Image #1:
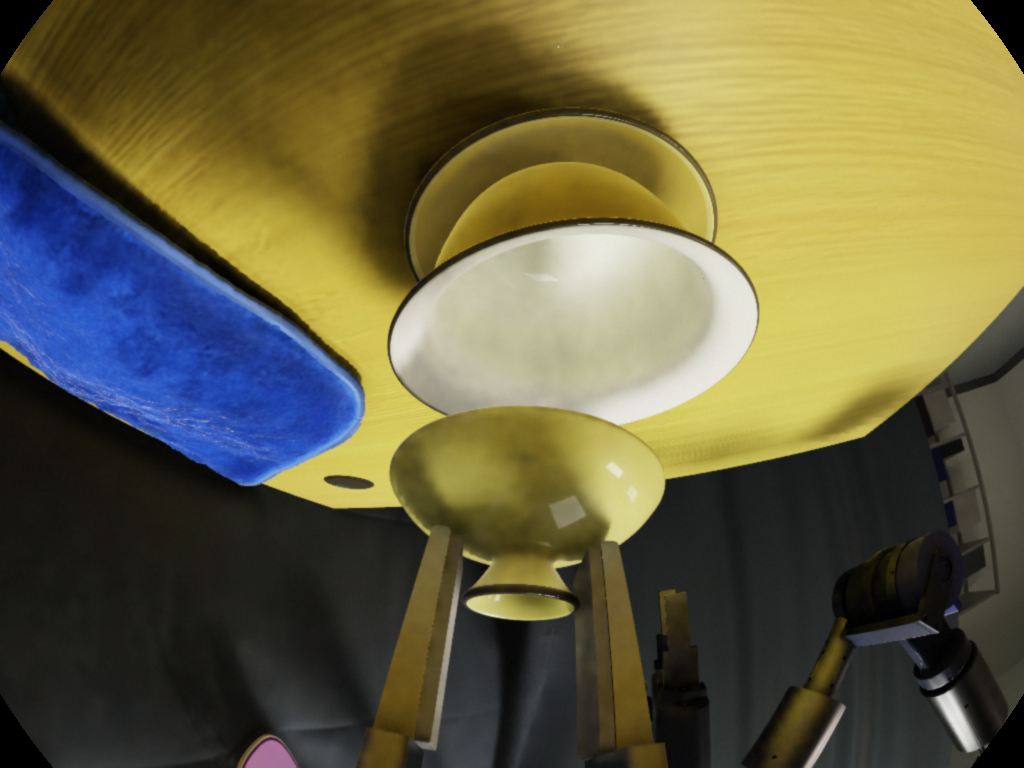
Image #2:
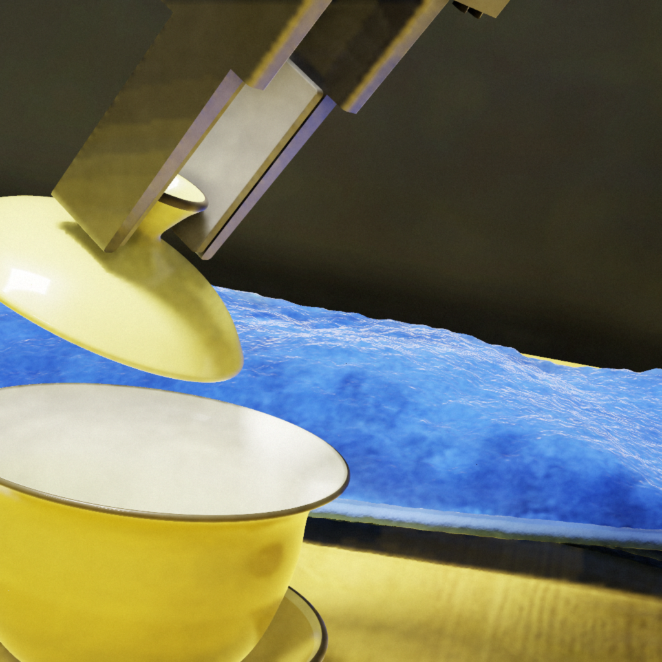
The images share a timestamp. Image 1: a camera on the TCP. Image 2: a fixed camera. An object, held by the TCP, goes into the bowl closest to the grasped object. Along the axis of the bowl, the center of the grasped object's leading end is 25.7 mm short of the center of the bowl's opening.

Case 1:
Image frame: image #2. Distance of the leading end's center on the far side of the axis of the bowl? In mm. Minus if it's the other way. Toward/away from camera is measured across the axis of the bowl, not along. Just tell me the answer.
+24.6
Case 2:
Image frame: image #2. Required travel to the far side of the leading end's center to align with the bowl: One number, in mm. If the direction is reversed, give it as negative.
-24.6
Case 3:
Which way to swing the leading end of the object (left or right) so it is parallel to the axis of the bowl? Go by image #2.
right
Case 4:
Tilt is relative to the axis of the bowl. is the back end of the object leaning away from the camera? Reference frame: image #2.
no
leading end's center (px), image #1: (526, 496)
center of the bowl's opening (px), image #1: (577, 365)
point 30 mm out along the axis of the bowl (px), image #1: (591, 487)
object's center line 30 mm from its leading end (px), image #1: (520, 601)
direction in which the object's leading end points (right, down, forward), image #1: [0.06, -0.70, 0.71]
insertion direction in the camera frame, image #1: [-0.04, -0.89, 0.46]
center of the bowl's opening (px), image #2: (146, 443)
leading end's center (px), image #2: (93, 296)
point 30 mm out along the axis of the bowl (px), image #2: (163, 311)
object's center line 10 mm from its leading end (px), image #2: (111, 258)
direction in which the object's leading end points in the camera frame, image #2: [-0.46, 0.86, 0.24]
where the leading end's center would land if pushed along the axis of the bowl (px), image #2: (80, 404)
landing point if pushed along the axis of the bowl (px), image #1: (522, 411)
